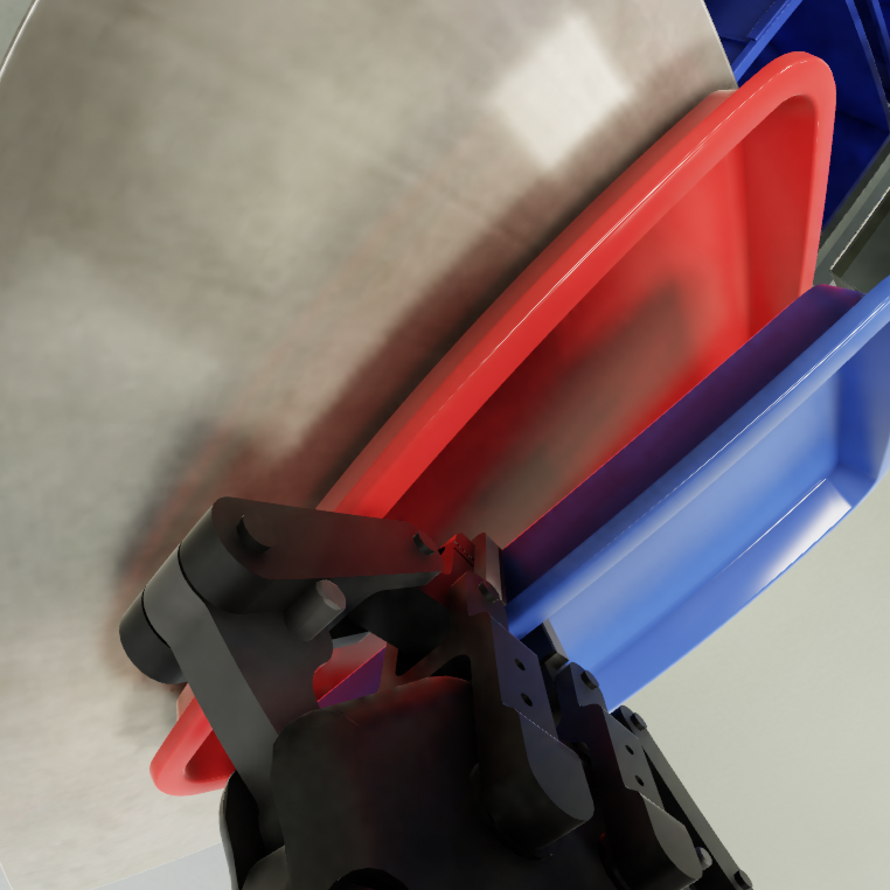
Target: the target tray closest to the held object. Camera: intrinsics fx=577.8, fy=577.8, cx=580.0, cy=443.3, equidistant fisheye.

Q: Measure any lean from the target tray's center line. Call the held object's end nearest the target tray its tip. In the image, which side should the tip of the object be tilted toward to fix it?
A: Left
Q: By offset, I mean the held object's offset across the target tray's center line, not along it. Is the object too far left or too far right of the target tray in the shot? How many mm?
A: Right, 1.5 mm
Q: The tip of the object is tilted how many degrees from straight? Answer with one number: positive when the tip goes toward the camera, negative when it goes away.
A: -7°
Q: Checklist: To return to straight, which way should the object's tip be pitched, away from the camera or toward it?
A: The tip should be pitched 7° toward the camera.
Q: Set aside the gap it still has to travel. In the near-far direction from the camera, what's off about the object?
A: It's too far from the camera.
